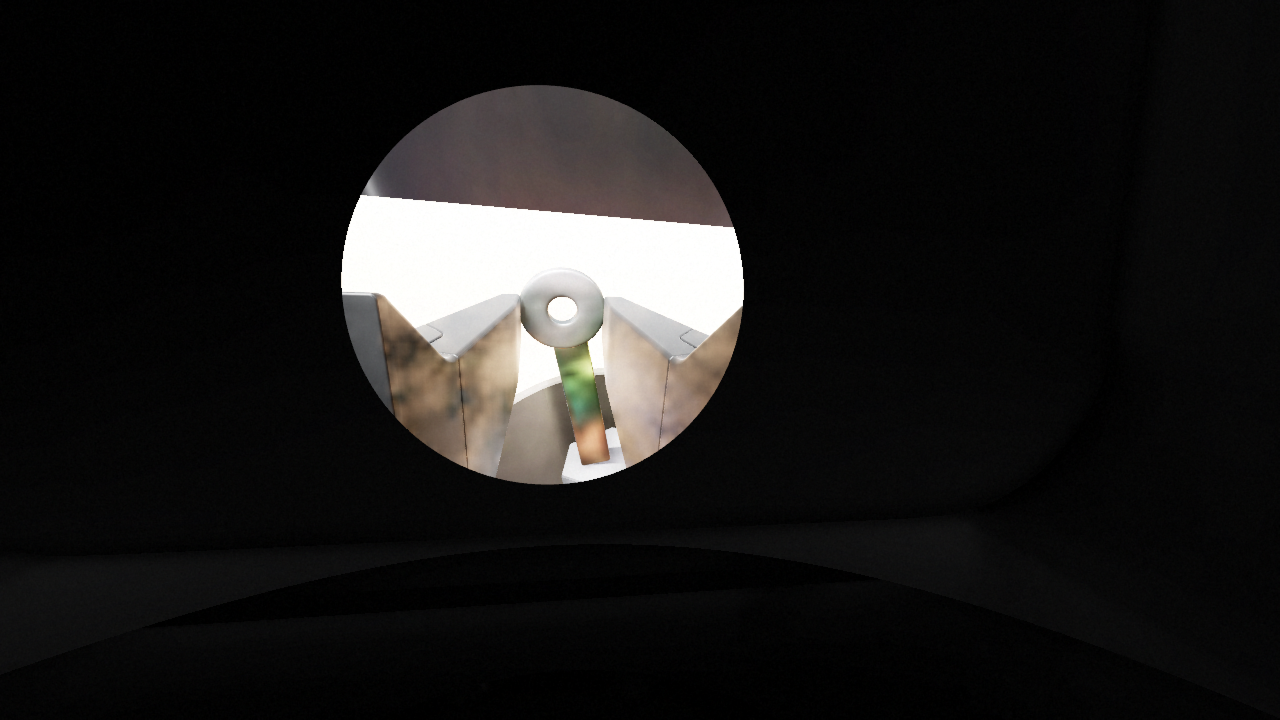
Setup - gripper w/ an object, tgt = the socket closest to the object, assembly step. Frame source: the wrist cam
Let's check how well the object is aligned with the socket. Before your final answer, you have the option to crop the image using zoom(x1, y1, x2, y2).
zoom(490, 380, 660, 550)
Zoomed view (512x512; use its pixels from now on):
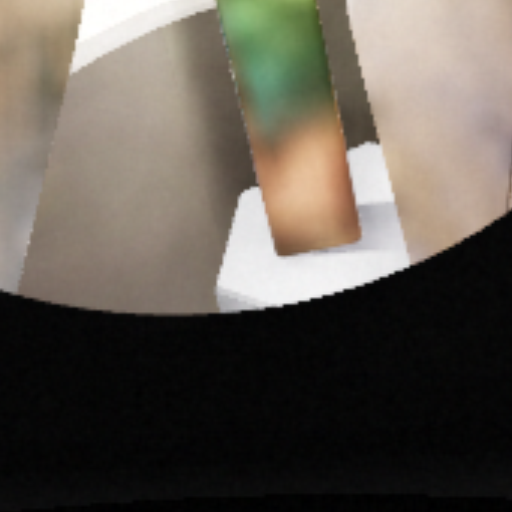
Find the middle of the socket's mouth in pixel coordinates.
[356, 227]
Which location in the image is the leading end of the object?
[320, 248]
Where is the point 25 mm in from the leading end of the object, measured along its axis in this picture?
[268, 17]
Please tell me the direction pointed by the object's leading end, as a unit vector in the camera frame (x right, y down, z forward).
[0.13, 0.86, 0.49]
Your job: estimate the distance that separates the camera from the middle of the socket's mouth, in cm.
14.7 cm
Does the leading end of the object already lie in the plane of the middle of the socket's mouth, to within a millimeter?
Yes
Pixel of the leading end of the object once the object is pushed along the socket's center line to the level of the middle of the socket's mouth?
[320, 253]
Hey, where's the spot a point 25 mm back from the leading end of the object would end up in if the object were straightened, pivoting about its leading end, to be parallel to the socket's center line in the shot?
[272, 8]
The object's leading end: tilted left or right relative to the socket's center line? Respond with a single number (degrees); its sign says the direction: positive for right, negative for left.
1
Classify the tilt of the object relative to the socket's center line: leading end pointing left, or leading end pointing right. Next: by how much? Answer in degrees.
Right, 1°
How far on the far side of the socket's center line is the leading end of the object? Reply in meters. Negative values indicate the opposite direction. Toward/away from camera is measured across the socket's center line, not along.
-0.0027
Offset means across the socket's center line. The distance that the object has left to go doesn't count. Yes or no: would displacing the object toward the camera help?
No
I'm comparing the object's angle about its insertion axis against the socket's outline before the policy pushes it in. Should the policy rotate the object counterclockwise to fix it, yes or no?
No.
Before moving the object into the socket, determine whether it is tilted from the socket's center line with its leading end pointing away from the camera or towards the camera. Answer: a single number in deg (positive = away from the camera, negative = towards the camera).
3
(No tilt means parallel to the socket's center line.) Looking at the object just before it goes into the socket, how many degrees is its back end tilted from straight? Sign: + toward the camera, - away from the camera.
+3°
